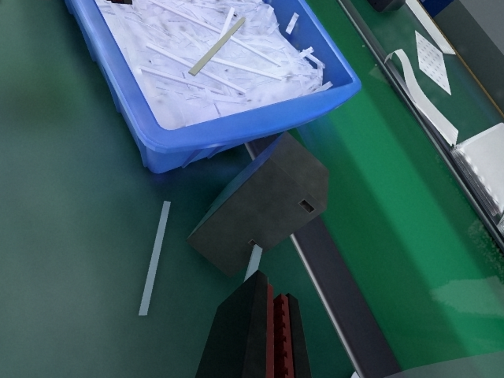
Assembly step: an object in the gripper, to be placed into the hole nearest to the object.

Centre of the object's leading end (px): [258, 247]
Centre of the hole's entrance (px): [255, 245]
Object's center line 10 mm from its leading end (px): [253, 264]
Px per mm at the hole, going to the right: 2.1
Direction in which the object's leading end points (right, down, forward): [0.18, -0.44, 0.88]
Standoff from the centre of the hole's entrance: 0.2 mm
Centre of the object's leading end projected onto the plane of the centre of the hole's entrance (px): [258, 246]
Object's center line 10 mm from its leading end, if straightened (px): [252, 263]
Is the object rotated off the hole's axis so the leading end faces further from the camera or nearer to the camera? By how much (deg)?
Nearer, 1°
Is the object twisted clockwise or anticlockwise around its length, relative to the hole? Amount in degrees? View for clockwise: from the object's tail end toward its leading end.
Hard to tell from this view: somewhere between 32° clockwise and 6° anticlockwise. I'd look again from closer, or from another side.
